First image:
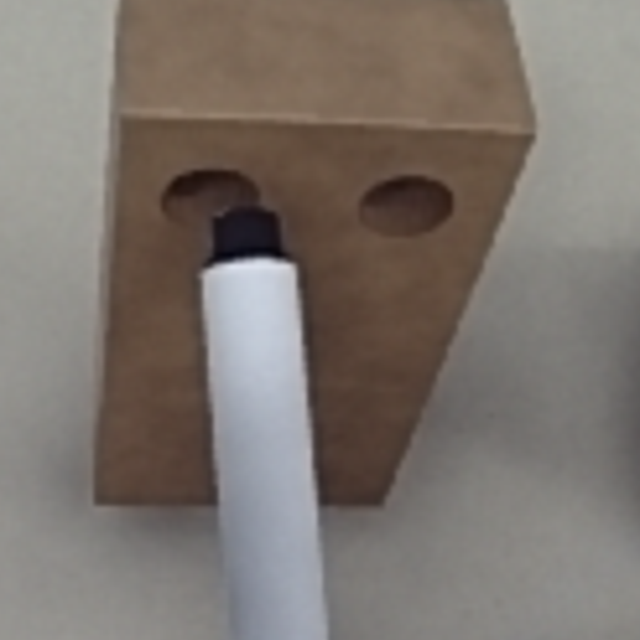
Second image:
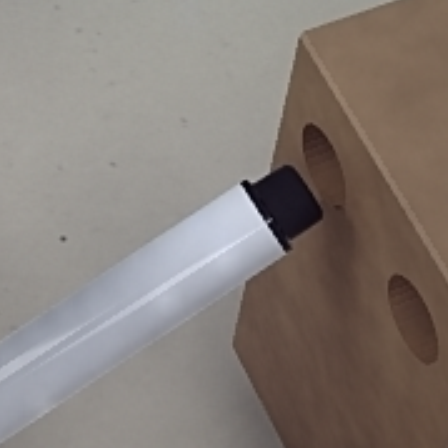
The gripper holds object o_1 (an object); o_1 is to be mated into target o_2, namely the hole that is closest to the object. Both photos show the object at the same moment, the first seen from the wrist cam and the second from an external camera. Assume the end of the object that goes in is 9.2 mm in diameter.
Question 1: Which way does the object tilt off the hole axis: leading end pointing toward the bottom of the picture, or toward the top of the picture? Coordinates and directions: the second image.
Up
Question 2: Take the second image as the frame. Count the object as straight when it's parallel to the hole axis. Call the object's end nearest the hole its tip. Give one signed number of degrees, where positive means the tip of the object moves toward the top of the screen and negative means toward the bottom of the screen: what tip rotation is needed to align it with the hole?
-13
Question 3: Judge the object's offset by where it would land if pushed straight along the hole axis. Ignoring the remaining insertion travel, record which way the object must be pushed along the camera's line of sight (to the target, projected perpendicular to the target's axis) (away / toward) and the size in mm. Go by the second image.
Away, 3 mm
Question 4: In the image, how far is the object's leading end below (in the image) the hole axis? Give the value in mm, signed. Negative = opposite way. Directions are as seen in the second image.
2
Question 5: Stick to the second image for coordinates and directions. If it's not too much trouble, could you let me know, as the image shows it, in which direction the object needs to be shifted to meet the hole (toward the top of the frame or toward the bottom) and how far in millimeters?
Toward the top of the frame, 2 mm
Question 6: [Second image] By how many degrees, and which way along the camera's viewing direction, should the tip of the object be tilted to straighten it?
18° away from the camera
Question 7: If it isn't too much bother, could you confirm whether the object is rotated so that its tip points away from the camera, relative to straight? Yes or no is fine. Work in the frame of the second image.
No
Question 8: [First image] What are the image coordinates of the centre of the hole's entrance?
(210, 200)
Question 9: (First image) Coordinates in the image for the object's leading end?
(244, 216)
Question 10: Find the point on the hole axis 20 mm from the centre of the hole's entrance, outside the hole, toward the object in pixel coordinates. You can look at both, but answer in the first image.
(219, 364)
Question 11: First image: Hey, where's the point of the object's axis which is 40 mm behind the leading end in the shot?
(276, 619)
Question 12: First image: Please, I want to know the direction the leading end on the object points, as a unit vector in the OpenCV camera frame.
[-0.08, -0.98, 0.17]
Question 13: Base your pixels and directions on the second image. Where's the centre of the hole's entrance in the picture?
(323, 166)
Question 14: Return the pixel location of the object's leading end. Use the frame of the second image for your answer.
(308, 188)
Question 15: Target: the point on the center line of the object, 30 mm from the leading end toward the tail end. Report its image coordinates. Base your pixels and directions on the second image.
(77, 341)
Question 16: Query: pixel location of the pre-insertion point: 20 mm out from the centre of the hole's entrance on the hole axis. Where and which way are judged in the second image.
(160, 228)
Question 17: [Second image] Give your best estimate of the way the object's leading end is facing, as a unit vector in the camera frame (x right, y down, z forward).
[0.83, -0.55, 0.01]
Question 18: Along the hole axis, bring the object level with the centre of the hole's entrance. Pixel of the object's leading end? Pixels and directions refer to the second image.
(339, 176)
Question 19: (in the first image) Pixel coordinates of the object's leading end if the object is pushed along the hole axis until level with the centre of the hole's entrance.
(241, 186)
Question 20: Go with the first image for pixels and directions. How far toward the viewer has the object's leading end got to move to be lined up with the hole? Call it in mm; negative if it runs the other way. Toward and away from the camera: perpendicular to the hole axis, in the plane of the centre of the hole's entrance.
-2
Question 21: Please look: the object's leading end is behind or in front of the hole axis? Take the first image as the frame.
In front
